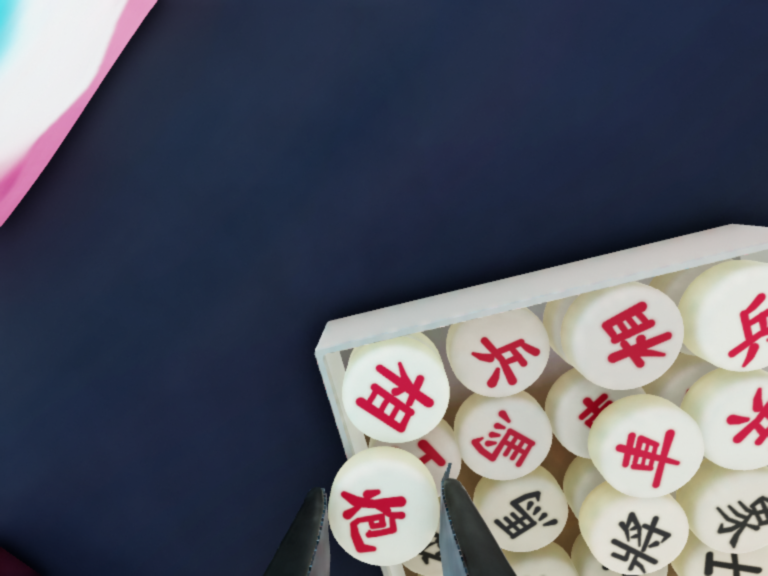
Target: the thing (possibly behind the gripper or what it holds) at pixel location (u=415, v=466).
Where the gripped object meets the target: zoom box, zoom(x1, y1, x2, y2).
zoom(280, 276, 580, 576)
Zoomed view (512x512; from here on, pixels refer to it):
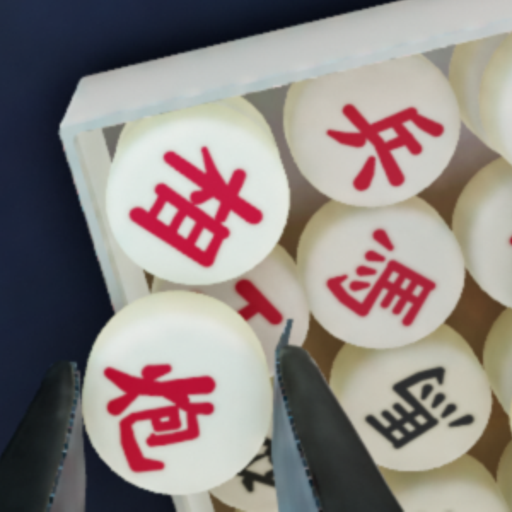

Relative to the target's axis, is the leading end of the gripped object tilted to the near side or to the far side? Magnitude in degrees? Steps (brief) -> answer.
If it were straight, the gripped object would be seen about 40° from end-on
It's seen about 32° from end-on
Its rear end leans 40 - 32 = 8° to the near side, so its leading end points to the far side
=> far side, 8 deg

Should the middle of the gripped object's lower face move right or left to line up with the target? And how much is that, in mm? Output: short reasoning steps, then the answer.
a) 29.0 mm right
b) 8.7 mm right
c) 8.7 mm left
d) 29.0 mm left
Leading end at [177, 371], target at [230, 324]
Gap along the axis ≈ 10.3 mm
Pushed straight on, it lands at [177, 325]
Its miss has a component of 53.2 px left
Scale that way ≈ 6.12 px/mm
Offset = 53.2 / 6.12 = 8.7 mm
=> b
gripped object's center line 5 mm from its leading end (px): [177, 392]
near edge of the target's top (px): [227, 253]
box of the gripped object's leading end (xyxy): [89, 286, 265, 454]
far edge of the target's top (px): [233, 392]
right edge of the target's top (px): [310, 320]
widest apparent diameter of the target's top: 158 px
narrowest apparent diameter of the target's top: 137 px
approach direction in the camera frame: [0.00, -0.23, 0.97]
